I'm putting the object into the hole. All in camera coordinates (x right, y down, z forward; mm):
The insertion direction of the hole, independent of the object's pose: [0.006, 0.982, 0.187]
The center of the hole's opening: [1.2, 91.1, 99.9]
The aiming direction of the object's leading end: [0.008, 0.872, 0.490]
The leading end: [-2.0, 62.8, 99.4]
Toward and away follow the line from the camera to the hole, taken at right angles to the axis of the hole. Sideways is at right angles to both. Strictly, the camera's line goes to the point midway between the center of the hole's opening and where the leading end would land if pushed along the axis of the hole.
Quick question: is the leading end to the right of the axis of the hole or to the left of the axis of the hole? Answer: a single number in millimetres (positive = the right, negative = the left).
-3.0
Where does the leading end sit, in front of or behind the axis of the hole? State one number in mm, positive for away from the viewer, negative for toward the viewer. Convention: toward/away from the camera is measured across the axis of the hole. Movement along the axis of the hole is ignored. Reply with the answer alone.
+4.8
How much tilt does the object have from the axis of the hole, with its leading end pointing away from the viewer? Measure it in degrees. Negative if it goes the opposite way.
+19
